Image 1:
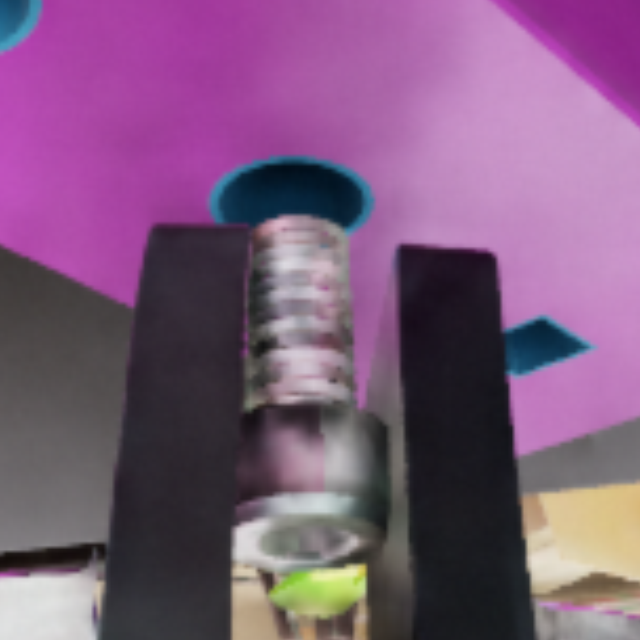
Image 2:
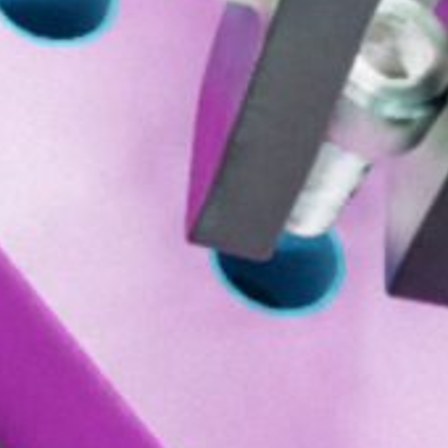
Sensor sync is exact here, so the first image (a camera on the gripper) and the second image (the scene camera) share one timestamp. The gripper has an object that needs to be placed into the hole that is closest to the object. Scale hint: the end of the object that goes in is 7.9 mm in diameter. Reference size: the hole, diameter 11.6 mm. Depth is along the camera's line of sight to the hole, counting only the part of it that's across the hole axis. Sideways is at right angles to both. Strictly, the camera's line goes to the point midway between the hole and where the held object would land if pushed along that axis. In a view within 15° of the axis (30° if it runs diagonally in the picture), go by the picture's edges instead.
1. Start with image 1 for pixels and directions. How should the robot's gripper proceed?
Move the object 0.0027 m away from the viewer. Then slide it straight in.
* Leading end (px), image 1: (296, 244)
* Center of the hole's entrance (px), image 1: (291, 204)
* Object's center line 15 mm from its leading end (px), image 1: (302, 426)
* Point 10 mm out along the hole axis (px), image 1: (292, 314)
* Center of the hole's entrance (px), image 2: (276, 253)
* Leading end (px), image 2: (299, 197)
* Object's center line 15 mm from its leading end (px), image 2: (356, 104)
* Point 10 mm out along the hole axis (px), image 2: (311, 195)
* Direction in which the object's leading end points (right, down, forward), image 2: [-0.31, 0.55, 0.78]
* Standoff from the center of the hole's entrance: 0.0055 m
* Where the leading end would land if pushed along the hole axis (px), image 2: (280, 228)
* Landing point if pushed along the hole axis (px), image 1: (295, 185)
